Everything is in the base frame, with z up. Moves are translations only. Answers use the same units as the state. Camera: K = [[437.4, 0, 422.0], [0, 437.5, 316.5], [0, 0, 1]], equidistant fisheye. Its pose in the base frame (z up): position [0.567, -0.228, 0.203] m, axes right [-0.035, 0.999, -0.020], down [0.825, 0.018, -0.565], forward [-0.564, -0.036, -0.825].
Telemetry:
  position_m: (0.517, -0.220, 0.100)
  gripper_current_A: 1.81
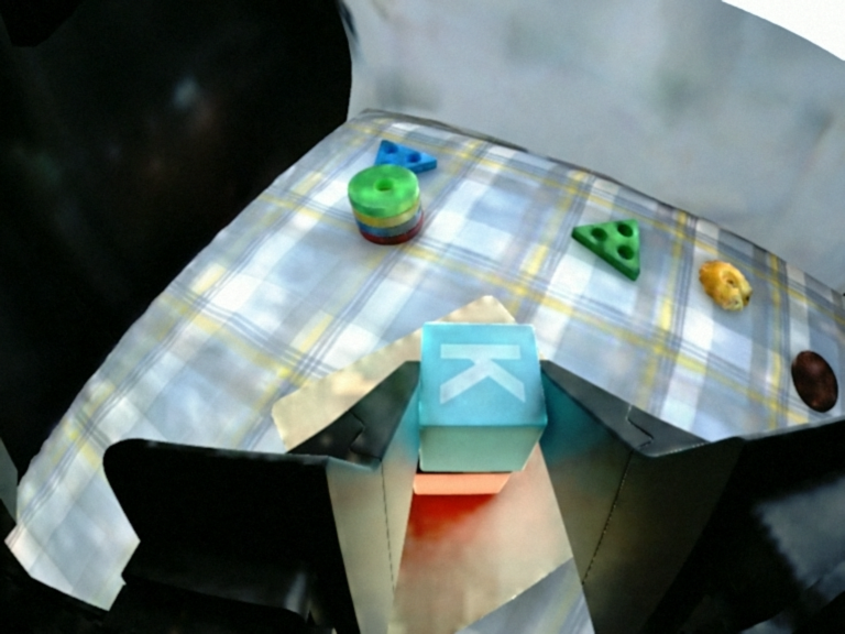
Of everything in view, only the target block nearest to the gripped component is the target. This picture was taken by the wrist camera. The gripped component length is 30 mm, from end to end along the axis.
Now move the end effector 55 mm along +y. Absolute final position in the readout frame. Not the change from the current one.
(0.517, -0.165, 0.100)
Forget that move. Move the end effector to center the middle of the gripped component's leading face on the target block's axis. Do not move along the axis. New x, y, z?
(0.517, -0.223, 0.100)
